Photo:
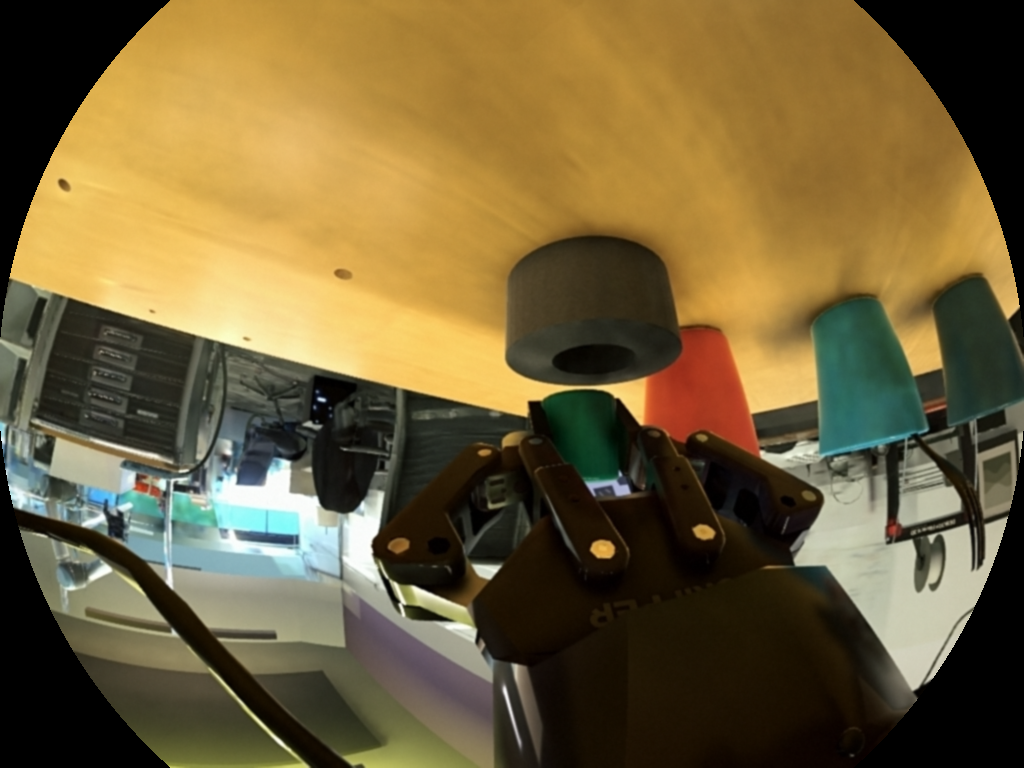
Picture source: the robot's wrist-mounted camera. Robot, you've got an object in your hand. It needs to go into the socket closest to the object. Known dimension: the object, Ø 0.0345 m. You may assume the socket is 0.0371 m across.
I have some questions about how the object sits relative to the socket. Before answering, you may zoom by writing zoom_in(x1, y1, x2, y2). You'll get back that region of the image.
zoom_in(480, 320, 690, 530)
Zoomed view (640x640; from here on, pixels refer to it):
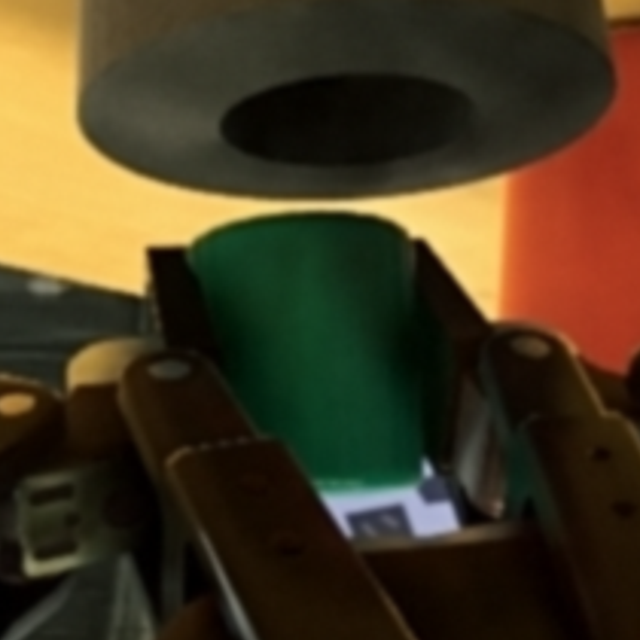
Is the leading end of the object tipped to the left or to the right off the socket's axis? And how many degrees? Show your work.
Leading end at (298, 240)
30 mm back along its center line: (308, 438)
If it were straight, that would be at (303, 439)
The difference has a component of 5.3 px to the right
At about 6.83 px/mm, that's 5.3 / 6.83 = 0.8 mm
Its back end leans asin(0.8 / 30) = 2° that way, so its leading end points to the left
=> left, 2°
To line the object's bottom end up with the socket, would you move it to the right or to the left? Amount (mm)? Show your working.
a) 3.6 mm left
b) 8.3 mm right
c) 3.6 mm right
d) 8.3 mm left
Leading end at (298, 240), socket at (348, 125)
Gap along the axis ≈ 13.0 mm
Pushed straight in, it lands at (294, 159)
Its miss has a component of 55.7 px to the left
Scale that way ≈ 6.68 px/mm
Offset = 55.7 / 6.68 = 8.3 mm
=> b
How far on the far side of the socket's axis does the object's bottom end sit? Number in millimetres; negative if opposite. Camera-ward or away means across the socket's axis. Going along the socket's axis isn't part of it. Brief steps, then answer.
Leading end at (298, 240), socket at (348, 125)
Gap along the axis ≈ 13.0 mm
Pushed straight in, it lands at (294, 159)
Its miss has a component of 31.1 px further from the camera
Scale that way ≈ 2.26 px/mm
Offset = 31.1 / 2.26 = 13.8 mm
=> 13.8
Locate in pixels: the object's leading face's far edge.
(301, 268)
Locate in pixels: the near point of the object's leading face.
(293, 207)
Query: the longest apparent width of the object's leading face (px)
226 px
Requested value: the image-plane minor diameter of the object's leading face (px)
61 px
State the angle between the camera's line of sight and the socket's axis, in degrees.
70°
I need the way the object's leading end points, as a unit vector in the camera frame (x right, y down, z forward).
[-0.01, -0.95, 0.31]
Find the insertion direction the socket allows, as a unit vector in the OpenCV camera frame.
[0.01, -0.96, 0.29]
